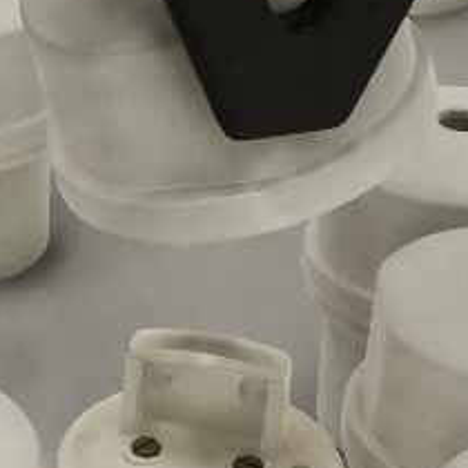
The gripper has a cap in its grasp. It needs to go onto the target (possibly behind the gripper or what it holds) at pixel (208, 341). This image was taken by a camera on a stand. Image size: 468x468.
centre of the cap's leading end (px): (242, 130)
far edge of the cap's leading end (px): (242, 37)
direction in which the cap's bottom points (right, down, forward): [0.32, 0.79, 0.53]
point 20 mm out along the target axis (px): (215, 224)
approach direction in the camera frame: [0.04, 0.85, 0.52]
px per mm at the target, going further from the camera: 3.7
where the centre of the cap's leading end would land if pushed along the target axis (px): (226, 377)

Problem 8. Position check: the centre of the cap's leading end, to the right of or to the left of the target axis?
right

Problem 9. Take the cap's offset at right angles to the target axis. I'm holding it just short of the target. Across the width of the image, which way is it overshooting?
To the right.

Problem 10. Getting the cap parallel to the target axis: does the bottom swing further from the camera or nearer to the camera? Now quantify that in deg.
nearer, 5 degrees

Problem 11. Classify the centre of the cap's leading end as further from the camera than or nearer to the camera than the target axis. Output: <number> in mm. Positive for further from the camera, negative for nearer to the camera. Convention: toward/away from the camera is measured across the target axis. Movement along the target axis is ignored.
-8.9

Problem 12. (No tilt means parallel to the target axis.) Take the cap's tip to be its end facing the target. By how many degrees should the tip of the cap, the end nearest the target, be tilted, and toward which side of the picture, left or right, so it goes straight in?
15° to the left

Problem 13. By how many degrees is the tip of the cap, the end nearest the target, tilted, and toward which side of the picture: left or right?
15° to the right
